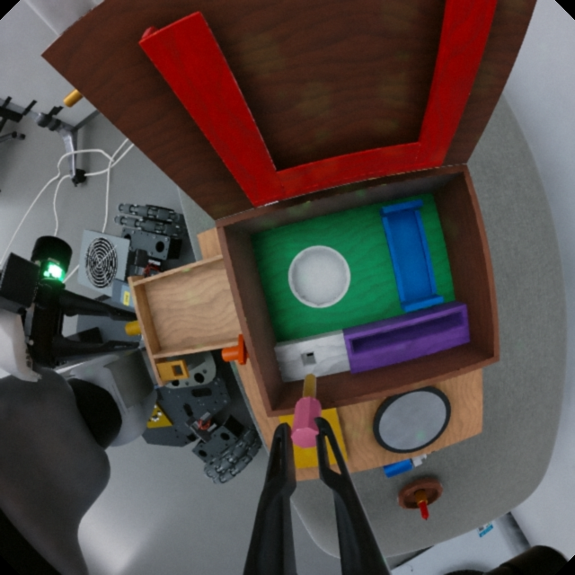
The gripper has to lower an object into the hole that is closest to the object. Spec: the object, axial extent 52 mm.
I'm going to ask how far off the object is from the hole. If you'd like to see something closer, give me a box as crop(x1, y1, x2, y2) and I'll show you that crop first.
crop(250, 340, 350, 440)
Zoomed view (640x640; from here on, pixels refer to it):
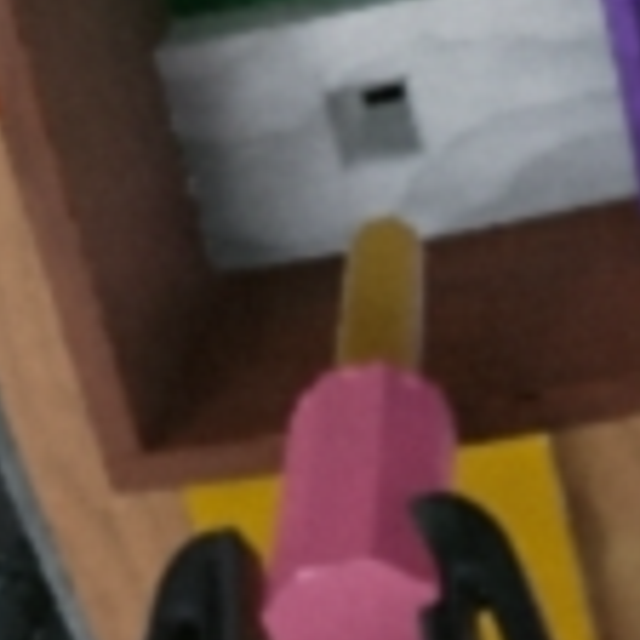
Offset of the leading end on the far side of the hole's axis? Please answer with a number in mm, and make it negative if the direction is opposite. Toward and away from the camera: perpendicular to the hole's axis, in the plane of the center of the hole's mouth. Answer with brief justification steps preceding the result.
Leading end at (387, 231), hole at (377, 125)
Gap along the axis ≈ 20.0 mm
Pushed straight in, it lands at (400, 149)
Its miss has a component of 20.3 px to the far side
Scale that way ≈ 9.4 px/mm
Offset = 20.3 / 9.4 = 2.2 mm
Answer: 2.2
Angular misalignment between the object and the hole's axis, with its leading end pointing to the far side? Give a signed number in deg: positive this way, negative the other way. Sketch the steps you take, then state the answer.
If it were straight, the object would be seen about 24° from end-on
It's seen about 29° from end-on
Its back end leans 29 - 24 = 5° to the far side, so its leading end points to the near side
Answer: -5
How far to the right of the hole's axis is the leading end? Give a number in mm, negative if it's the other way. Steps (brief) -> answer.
Leading end at (387, 231), hole at (377, 125)
Gap along the axis ≈ 20.0 mm
Pushed straight in, it lands at (400, 149)
Its miss has a component of 27.0 px right
Scale that way ≈ 10.17 px/mm
Offset = 27.0 / 10.17 = 2.7 mm
Answer: 2.7
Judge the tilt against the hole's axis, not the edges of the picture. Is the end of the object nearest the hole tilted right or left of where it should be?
left
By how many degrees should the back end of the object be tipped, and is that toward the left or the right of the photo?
3°, toward the left.
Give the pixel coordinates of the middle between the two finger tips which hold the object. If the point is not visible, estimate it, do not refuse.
(351, 509)
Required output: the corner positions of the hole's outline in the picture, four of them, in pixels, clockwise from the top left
(327, 94), (409, 78), (427, 155), (346, 170)
